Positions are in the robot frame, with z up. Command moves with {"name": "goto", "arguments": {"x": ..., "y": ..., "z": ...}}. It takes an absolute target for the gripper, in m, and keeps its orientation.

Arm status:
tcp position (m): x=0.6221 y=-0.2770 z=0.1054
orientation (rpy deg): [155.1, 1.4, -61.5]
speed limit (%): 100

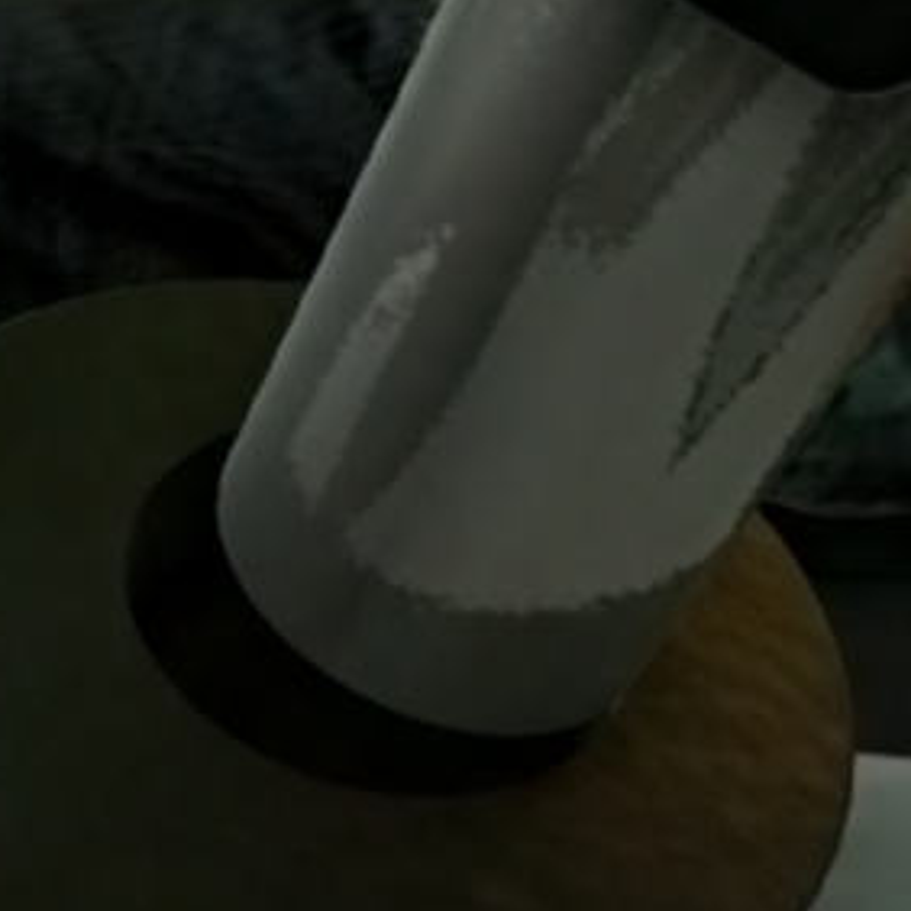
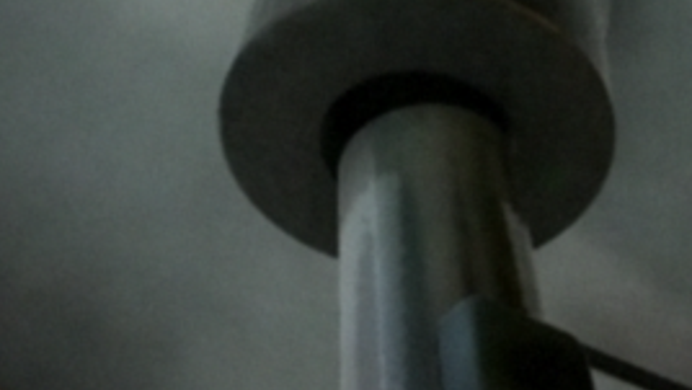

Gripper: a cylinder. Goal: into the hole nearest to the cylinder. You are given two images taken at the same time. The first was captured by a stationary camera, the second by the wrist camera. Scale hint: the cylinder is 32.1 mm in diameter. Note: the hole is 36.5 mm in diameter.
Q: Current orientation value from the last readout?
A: [155.1, 1.4, -61.5]
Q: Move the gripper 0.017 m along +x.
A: {"name": "goto", "arguments": {"x": 0.6391, "y": -0.2770, "z": 0.1054}}
